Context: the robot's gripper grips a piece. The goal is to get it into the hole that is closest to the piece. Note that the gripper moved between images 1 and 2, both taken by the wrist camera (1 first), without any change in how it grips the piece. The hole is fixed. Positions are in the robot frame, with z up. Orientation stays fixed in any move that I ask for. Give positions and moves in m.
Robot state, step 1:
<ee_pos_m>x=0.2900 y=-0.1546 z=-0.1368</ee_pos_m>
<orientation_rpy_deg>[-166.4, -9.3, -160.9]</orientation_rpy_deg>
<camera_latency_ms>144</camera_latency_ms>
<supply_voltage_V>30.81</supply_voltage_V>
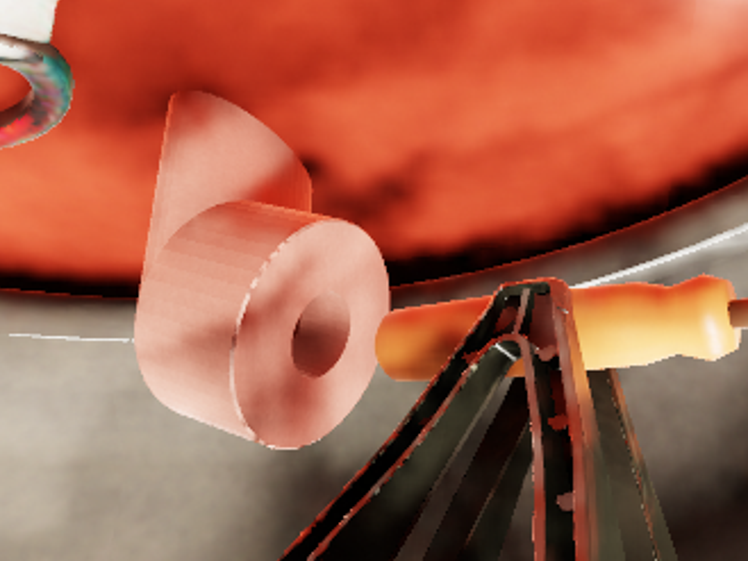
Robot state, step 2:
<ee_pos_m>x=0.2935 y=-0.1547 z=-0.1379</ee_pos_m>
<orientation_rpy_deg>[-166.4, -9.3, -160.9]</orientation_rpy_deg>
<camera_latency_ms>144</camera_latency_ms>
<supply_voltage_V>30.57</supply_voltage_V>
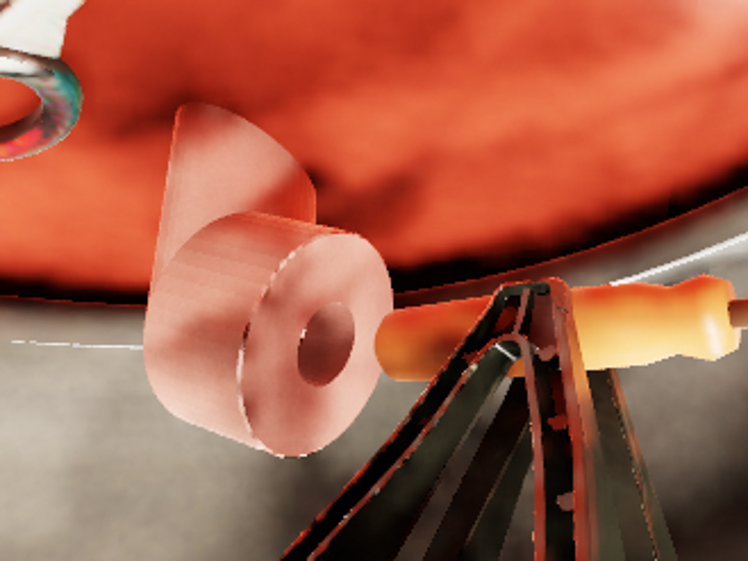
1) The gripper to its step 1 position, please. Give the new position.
x=0.2900 y=-0.1546 z=-0.1368
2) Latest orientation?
[-166.4, -9.3, -160.9]
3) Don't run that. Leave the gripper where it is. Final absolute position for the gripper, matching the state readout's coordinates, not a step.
x=0.2935 y=-0.1547 z=-0.1379
